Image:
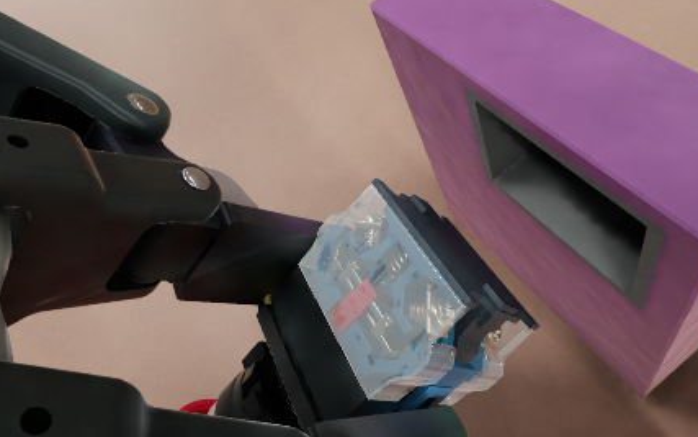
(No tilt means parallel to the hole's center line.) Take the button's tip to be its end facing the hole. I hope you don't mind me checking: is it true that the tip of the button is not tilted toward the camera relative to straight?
No

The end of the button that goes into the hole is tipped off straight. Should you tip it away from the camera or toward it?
away

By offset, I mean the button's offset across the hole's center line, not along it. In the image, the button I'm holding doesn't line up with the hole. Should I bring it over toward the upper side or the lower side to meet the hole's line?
lower

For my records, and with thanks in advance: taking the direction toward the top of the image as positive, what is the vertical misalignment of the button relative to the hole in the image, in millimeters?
+3.9 mm

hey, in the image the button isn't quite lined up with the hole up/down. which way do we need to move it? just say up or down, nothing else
down

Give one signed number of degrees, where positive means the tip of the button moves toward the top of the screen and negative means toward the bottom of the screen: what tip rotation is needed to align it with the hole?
-5

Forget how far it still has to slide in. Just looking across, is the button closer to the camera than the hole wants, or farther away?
farther away

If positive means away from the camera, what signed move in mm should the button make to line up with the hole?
-2.5 mm

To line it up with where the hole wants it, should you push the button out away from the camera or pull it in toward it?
Pull in
